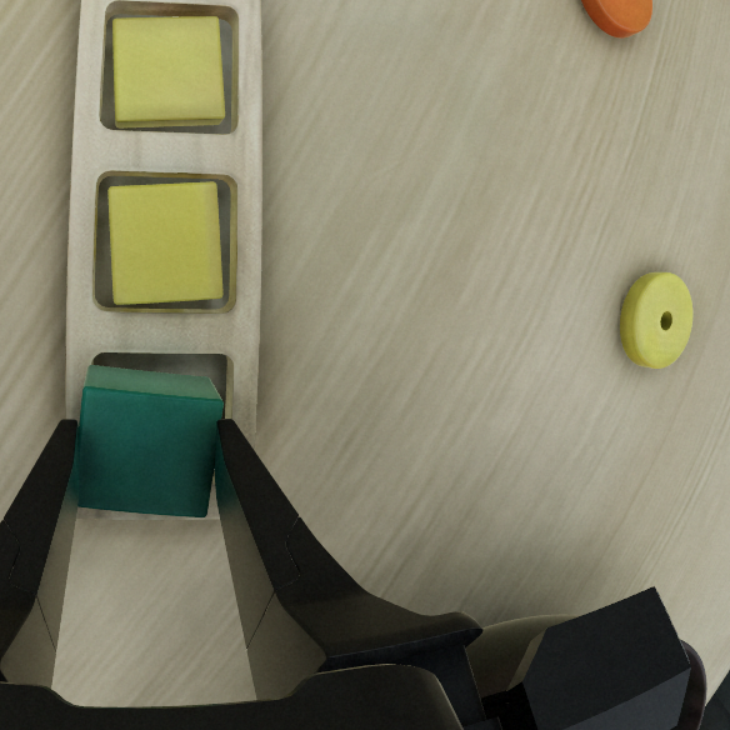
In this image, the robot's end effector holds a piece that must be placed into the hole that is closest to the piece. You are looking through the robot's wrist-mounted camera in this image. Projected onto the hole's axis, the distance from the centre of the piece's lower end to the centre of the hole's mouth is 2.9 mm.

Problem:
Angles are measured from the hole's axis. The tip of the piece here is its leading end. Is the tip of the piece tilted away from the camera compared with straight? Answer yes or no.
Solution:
no
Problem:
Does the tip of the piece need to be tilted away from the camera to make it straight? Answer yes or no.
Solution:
yes
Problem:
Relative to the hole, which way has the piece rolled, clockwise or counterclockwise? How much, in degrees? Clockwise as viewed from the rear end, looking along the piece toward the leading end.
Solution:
Clockwise, 5.2 degrees
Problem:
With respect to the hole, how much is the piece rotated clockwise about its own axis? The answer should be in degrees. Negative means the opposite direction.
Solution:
5.2
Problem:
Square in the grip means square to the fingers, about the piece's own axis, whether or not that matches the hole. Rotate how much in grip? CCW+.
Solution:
+6.4°
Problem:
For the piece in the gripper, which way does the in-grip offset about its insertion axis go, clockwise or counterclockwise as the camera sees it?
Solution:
clockwise
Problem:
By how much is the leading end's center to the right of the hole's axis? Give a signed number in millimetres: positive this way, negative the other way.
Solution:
-5.3
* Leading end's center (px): (143, 425)
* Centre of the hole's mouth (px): (161, 421)
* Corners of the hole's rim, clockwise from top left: (91, 351), (234, 353), (229, 484), (89, 483)
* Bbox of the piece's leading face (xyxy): [76, 363, 210, 481]
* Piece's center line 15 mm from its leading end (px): (145, 443)
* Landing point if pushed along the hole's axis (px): (142, 422)
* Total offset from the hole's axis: 5.3 mm
